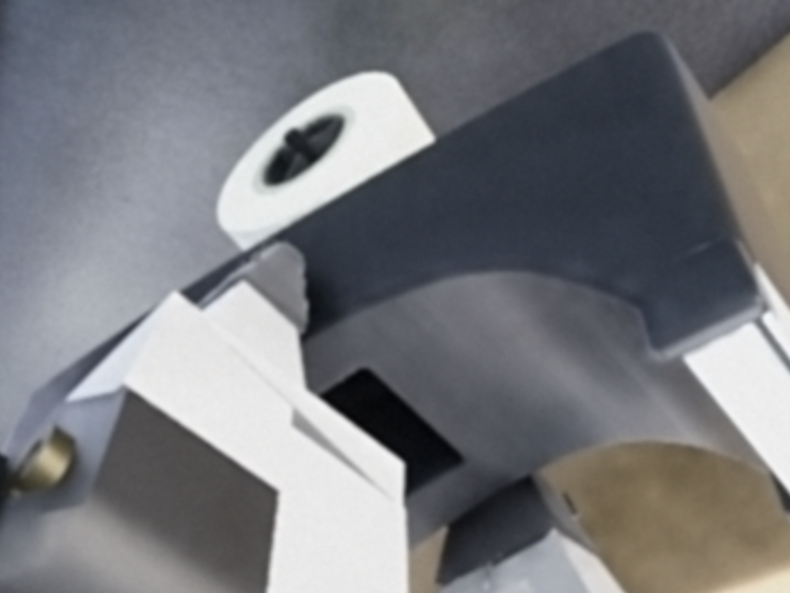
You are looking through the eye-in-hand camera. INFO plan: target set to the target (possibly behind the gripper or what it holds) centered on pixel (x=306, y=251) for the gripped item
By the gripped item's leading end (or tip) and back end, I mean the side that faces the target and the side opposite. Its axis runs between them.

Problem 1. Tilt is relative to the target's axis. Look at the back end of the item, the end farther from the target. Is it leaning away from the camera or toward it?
Toward it

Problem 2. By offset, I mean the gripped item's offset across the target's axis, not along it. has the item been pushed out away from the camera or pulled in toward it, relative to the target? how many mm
pushed out away from the camera, 1.1 mm

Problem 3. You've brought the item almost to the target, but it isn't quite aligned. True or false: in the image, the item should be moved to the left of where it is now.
True

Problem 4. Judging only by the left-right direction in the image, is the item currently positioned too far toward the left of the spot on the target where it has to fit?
No

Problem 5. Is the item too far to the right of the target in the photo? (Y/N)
Y

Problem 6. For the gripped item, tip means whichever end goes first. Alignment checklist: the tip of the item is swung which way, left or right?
left
